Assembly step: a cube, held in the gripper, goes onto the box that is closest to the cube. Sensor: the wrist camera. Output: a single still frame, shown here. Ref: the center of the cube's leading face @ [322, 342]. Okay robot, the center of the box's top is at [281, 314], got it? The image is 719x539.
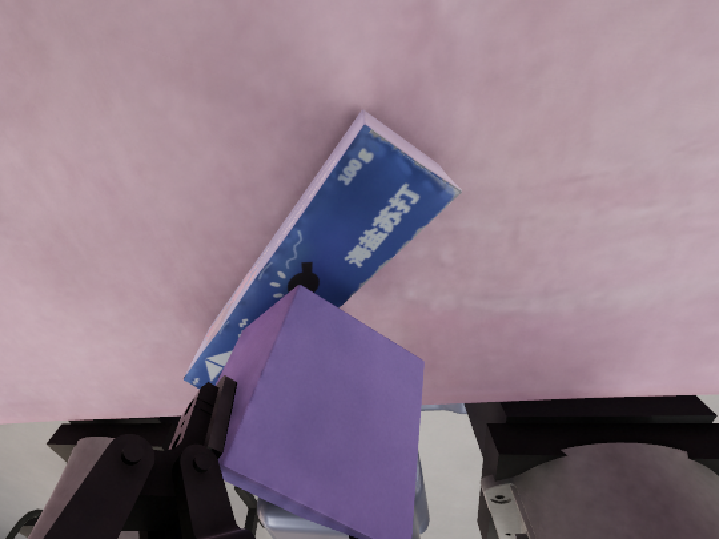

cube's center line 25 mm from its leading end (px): [308, 389]
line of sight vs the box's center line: 43°
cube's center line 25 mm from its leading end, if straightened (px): [319, 383]
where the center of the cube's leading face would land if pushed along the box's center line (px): [324, 321]
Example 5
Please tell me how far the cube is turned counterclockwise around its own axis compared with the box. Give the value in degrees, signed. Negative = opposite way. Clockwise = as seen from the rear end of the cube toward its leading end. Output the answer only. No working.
-1
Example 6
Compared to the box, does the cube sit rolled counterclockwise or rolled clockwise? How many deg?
clockwise, 1°
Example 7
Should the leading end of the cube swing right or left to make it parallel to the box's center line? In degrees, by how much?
left, 10°
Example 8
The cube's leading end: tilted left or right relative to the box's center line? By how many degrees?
right, 10°
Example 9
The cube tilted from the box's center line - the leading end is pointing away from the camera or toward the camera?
toward
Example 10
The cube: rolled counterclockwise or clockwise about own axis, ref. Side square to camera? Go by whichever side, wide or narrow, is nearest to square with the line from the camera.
clockwise
